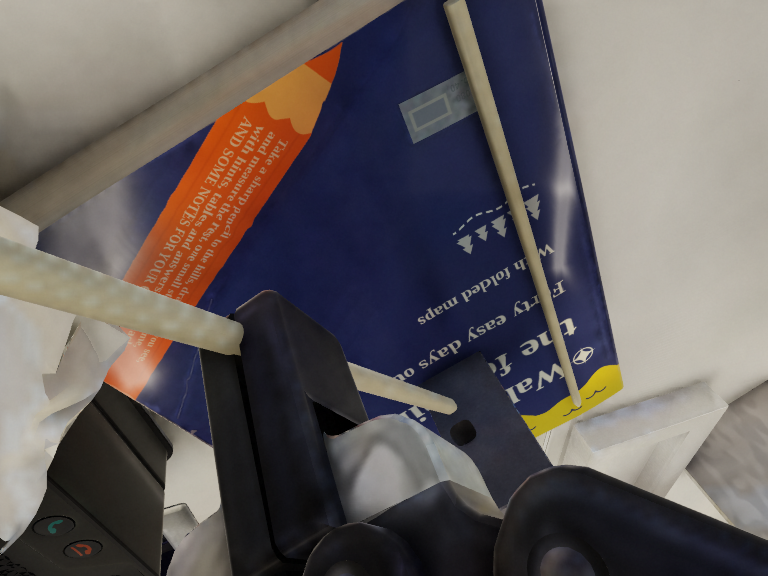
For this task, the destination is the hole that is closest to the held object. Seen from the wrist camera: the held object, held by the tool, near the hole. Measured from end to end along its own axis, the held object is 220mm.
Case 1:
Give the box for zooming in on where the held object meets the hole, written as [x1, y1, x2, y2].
[400, 350, 530, 480]
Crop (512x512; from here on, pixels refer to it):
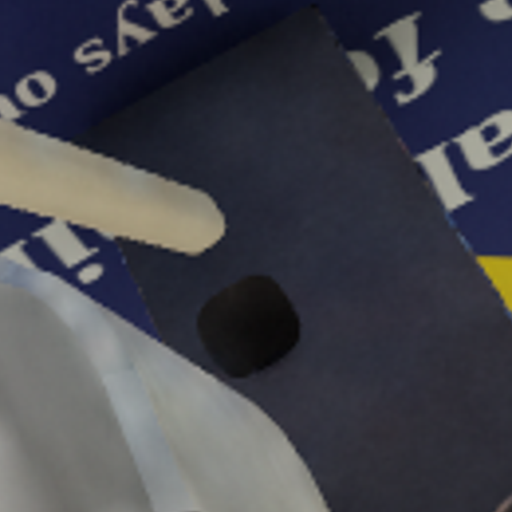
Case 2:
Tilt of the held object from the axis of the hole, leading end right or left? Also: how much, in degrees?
Left, 1°
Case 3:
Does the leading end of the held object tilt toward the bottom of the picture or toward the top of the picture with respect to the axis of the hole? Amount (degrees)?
Up, 23°
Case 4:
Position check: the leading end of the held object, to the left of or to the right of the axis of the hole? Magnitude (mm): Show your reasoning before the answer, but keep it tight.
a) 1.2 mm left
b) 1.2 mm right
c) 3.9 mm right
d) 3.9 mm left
Leading end at (195, 222), hole at (248, 325)
Gap along the axis ≈ 20.2 mm
Pushed straight in, it lands at (258, 313)
Its miss has a component of 11.5 px right
Scale that way ≈ 9.5 px/mm
Offset = 11.5 / 9.5 = 1.2 mm
=> b
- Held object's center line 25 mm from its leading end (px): (124, 200)
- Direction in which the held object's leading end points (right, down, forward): [0.36, 0.29, 0.89]
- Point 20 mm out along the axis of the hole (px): (185, 236)
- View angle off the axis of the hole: 30°
